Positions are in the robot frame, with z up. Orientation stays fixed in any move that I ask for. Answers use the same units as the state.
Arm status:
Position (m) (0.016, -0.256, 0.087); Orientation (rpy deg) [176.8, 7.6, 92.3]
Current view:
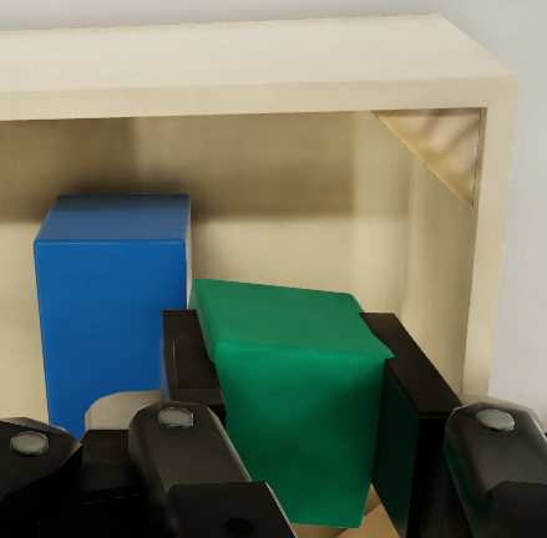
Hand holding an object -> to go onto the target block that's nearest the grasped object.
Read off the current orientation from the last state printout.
[176.8, 7.6, 92.3]

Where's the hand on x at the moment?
0.016

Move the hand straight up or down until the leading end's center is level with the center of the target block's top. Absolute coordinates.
(0.016, -0.256, 0.074)

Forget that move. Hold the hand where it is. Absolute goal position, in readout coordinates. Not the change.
(0.016, -0.256, 0.087)
